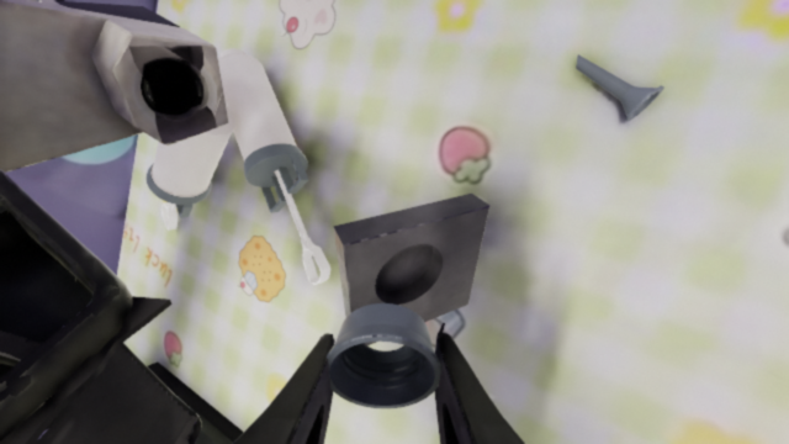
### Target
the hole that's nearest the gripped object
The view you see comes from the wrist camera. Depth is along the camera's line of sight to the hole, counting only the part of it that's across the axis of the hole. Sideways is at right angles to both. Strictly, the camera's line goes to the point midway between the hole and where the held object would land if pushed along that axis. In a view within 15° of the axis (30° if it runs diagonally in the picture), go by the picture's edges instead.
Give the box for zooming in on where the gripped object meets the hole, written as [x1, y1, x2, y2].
[170, 74, 540, 444]
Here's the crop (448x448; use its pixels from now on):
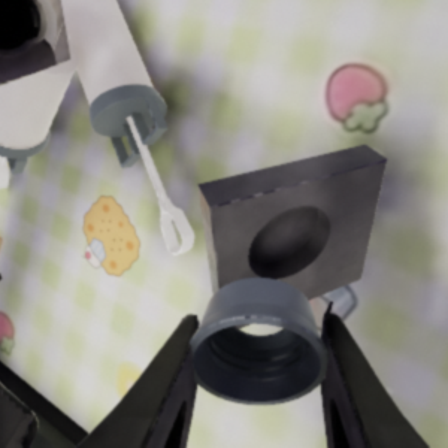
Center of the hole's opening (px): x=291, y=244
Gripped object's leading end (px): x=259, y=315
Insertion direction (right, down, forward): [-0.43, -0.50, 0.76]
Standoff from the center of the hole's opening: 24.4 mm
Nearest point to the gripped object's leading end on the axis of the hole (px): x=327, y=294
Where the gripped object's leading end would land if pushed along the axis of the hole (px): x=231, y=258

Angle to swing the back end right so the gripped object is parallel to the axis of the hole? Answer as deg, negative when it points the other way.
23

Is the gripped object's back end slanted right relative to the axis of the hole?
No

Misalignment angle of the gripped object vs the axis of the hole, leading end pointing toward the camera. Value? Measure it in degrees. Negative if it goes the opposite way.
-14

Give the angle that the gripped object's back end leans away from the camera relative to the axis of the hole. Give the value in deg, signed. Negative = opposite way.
-14

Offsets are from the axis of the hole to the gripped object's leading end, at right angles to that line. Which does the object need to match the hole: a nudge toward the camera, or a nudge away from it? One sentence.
It needs a nudge away from the camera.

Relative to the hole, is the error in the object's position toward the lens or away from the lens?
Toward the lens

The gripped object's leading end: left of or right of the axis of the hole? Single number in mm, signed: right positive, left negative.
-20.5
